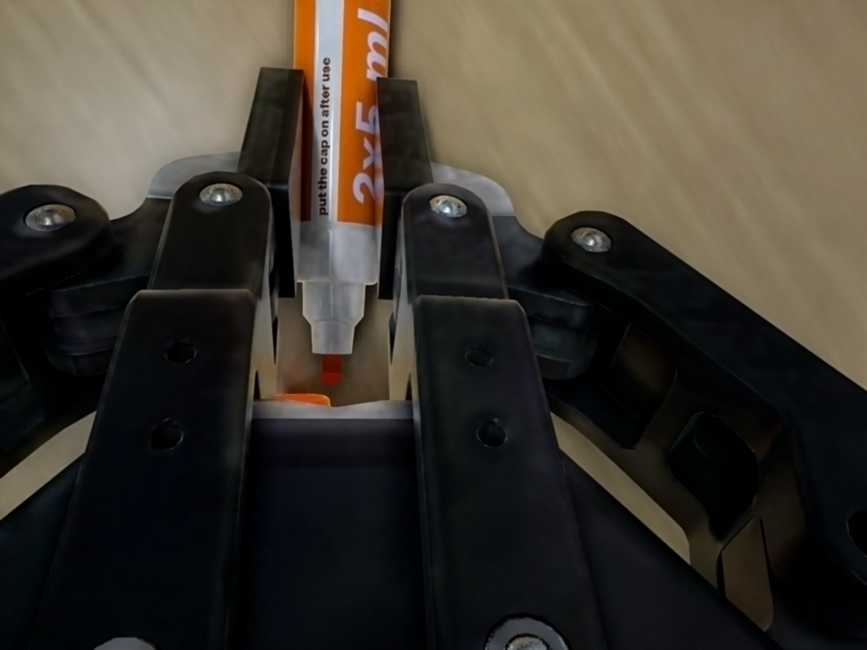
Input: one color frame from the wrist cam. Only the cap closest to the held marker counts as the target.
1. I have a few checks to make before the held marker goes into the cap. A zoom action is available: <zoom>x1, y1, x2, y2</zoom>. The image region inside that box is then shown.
<zoom>210, 220, 480, 490</zoom>
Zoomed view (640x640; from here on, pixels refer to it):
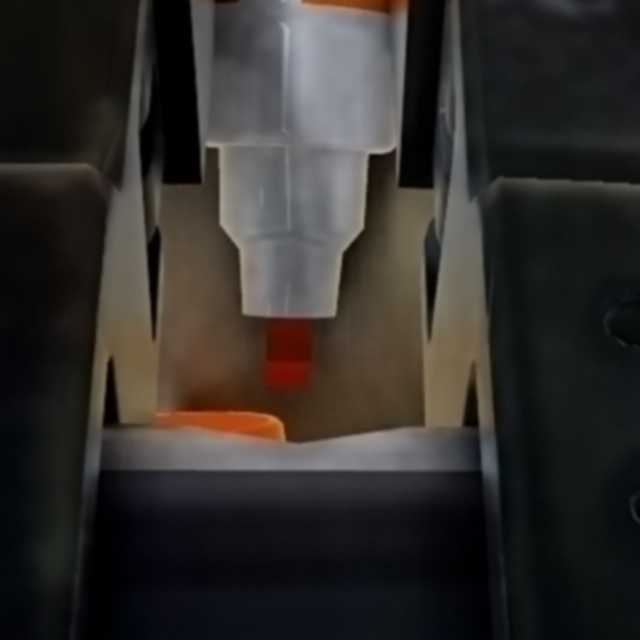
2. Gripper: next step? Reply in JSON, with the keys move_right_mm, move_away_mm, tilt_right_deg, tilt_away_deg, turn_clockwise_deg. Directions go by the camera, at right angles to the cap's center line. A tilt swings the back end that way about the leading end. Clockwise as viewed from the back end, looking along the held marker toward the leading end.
{"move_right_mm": -7.9, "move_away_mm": -1.4, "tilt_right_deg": -3, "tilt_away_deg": 1, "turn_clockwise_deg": 0}
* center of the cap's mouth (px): (185, 423)
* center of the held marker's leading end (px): (286, 388)
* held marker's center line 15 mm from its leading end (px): (292, 200)
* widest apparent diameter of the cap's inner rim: 168 px
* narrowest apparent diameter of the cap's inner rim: 21 px
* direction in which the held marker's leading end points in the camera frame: [-0.04, 1.00, 0.02]
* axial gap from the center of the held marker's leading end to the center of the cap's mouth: 2.3 mm
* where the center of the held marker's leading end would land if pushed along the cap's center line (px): (287, 417)
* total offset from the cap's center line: 8.0 mm
